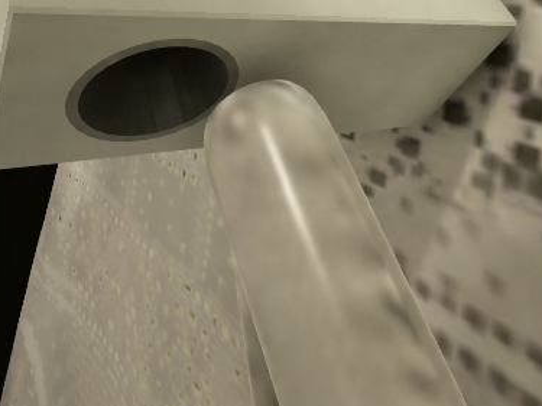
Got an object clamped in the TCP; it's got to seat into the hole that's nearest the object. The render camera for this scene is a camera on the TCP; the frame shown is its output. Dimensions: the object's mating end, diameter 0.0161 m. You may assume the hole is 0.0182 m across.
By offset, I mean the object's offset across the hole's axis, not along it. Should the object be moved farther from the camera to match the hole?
No

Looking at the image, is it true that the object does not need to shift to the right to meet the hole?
Yes

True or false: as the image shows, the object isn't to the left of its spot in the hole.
True
